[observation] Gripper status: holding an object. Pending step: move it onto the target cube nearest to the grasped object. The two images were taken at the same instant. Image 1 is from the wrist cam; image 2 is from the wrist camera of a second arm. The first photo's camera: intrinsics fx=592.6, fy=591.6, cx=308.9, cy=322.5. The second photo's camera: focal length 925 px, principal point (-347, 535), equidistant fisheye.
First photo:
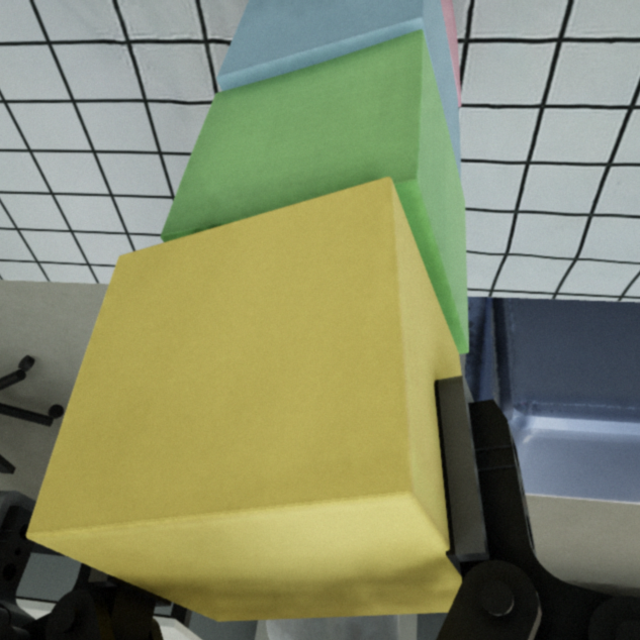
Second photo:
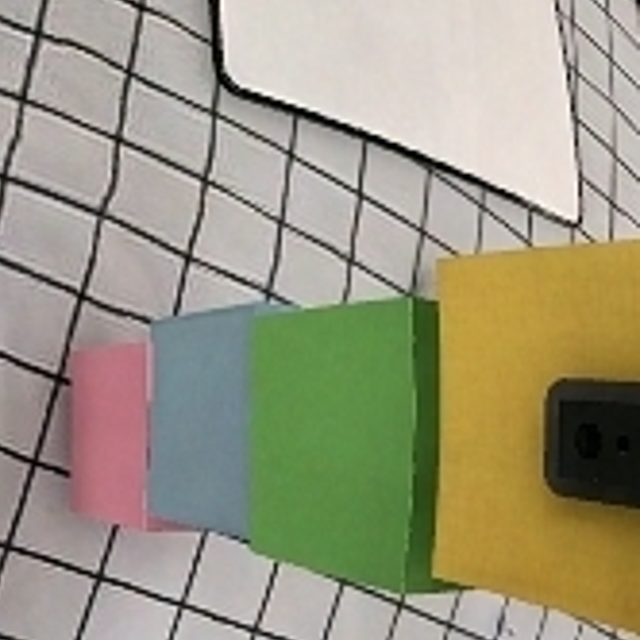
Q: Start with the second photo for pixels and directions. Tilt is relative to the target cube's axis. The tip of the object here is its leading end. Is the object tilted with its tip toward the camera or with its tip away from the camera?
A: It's tilted 5° with its tip toward the camera.
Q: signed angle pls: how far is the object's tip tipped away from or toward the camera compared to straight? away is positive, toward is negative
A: -5°
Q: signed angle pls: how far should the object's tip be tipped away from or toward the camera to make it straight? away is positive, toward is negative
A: +5°
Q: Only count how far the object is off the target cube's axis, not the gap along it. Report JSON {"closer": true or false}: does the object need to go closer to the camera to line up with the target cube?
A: {"closer": false}
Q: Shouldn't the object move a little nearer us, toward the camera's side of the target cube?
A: No
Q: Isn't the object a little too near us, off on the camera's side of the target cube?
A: Yes
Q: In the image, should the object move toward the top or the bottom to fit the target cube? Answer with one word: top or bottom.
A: bottom
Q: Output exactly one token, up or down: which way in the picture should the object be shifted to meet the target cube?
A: down
